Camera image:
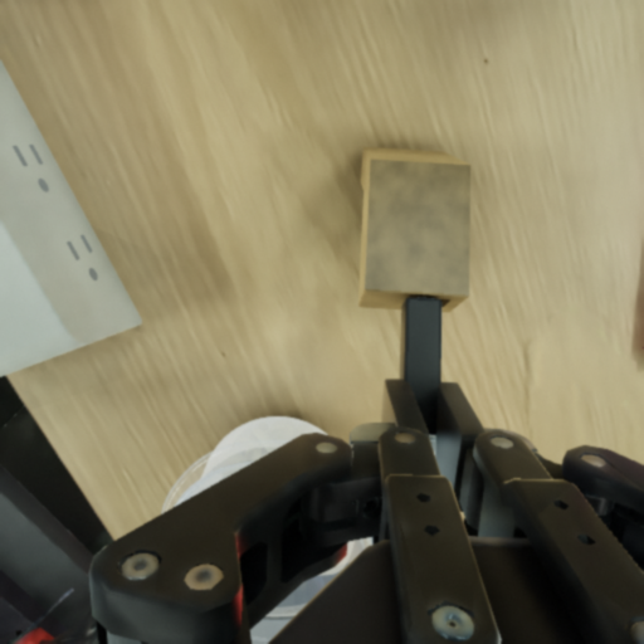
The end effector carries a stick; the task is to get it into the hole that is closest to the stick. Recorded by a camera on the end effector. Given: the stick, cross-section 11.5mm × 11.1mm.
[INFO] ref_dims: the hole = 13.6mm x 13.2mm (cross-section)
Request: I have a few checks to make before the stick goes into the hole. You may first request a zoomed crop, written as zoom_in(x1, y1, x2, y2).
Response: zoom_in(330, 240, 520, 430)
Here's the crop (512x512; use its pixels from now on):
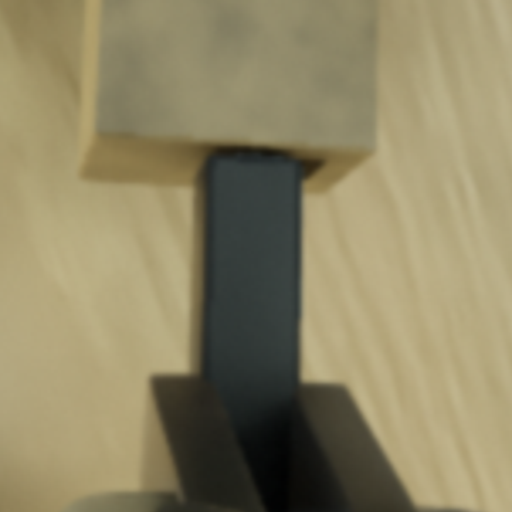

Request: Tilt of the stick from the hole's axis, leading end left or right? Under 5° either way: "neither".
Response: neither

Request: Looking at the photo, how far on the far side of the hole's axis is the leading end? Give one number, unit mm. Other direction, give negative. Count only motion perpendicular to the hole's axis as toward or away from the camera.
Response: -7.5

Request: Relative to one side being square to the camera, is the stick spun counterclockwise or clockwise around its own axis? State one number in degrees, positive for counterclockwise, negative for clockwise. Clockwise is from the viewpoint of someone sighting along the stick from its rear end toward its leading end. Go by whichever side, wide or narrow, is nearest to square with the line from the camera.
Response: -10

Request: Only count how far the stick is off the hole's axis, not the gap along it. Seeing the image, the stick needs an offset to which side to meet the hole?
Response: The right

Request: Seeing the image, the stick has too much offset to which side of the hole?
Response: The left

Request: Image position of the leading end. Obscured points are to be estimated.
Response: (247, 163)

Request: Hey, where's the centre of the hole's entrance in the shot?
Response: (261, 168)

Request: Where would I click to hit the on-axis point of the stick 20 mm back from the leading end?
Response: (244, 331)

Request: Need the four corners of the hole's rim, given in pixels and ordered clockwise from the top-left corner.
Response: (215, 153), (329, 160), (304, 182), (198, 176)

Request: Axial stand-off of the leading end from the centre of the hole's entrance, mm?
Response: 1.1 mm

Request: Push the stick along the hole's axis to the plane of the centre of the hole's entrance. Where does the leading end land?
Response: (247, 154)
